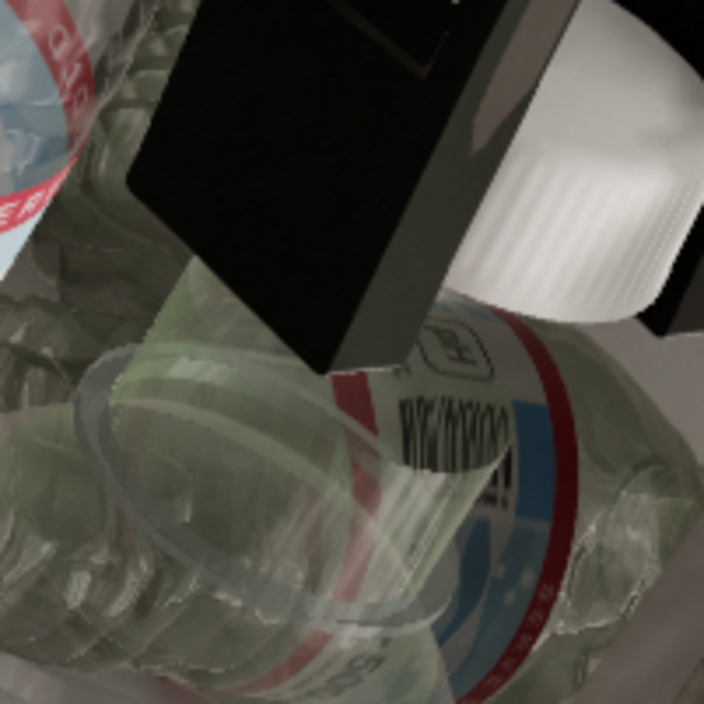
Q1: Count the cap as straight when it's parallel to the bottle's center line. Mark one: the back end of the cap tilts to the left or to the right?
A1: left
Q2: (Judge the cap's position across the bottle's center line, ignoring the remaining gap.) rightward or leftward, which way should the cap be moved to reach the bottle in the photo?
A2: leftward
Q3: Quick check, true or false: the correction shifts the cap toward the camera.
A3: True
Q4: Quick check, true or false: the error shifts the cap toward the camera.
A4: False
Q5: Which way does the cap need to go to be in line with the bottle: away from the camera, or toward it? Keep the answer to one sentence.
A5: It needs to go toward the camera.
